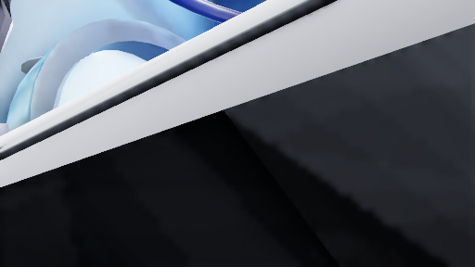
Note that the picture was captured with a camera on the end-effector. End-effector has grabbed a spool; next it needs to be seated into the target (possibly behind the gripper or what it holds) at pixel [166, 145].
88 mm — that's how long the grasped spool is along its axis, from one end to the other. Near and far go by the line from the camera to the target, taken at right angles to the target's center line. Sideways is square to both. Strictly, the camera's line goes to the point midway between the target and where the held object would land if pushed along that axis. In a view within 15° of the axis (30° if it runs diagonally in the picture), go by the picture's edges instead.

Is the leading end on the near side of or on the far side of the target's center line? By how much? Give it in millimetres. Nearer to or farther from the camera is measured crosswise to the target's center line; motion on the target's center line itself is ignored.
21.2 mm to the near side
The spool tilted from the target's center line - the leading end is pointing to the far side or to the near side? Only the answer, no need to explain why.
Near side
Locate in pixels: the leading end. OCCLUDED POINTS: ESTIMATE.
[149, 165]
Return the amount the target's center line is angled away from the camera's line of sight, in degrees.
42.3
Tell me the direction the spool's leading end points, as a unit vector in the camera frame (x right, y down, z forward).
[-0.83, 0.34, 0.44]
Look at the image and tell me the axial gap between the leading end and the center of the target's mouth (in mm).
14.9
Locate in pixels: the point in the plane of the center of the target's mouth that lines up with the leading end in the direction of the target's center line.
[114, 183]
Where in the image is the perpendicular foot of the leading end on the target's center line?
[200, 126]
